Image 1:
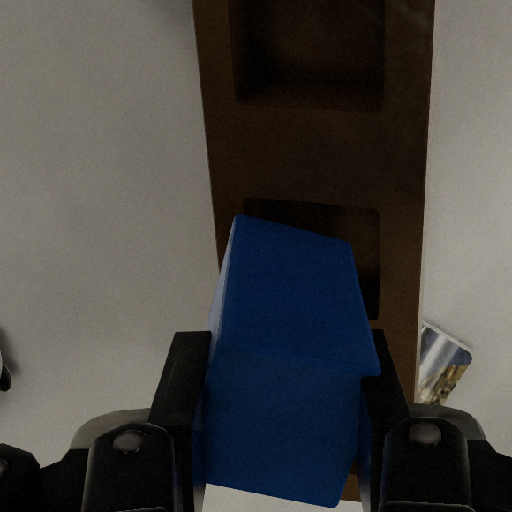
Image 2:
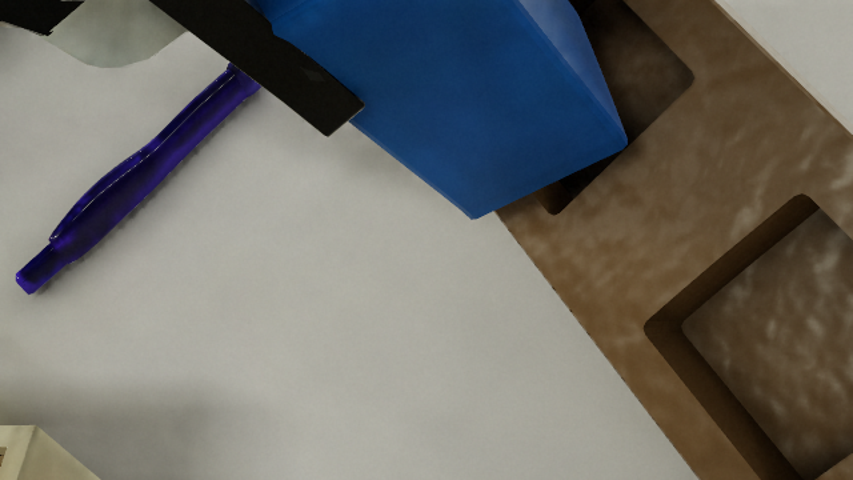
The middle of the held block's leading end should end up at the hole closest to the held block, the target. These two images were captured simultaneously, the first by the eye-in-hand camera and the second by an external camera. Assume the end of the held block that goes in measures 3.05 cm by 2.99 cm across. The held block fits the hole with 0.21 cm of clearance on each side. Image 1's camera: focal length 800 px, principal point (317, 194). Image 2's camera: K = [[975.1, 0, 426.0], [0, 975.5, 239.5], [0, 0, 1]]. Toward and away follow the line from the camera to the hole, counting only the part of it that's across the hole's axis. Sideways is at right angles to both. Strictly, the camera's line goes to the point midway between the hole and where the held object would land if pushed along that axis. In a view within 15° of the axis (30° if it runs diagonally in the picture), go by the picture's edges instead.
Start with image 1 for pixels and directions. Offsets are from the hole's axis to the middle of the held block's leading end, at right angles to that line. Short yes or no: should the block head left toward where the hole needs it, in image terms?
No

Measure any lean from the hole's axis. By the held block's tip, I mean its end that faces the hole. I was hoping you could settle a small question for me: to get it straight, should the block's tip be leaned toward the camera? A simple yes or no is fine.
Yes

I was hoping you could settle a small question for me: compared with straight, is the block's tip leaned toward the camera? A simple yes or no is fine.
No

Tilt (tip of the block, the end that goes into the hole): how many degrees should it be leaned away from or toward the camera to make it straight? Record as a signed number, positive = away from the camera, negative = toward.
-14°

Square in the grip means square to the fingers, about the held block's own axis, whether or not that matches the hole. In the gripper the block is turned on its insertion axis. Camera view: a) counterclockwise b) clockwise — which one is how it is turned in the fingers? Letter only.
b

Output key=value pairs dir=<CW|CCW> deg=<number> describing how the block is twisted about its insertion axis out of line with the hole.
dir=CW deg=16

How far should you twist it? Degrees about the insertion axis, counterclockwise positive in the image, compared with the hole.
+16

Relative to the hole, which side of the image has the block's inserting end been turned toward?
Left

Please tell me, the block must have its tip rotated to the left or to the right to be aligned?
To the right.

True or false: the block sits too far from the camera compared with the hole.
True

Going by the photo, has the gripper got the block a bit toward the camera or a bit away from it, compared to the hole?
A bit away from the camera, 4.3 mm.

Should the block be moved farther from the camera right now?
No
